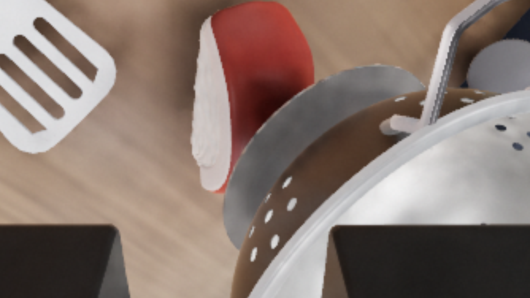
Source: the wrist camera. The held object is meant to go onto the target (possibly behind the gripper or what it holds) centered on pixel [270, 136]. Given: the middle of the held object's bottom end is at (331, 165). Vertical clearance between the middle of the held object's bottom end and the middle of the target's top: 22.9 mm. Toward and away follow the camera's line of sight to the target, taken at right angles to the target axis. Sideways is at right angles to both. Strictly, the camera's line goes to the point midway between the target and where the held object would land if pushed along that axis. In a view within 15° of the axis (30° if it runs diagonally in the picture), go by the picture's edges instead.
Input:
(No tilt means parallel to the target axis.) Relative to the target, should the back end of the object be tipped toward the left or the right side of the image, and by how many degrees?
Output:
Toward the right side, 4 degrees
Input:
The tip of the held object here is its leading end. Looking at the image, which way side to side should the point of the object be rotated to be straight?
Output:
Left
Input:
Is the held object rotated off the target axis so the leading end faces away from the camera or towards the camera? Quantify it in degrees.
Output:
6° towards
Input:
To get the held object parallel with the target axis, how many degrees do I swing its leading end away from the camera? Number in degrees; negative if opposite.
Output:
6
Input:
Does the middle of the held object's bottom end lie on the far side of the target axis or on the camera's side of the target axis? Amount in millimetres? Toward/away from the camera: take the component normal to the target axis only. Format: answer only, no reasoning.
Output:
2 mm to the camera's side
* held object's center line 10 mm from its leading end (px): (355, 195)
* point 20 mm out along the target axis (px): (309, 181)
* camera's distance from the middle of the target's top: 19.8 cm
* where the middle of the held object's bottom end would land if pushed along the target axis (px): (284, 116)
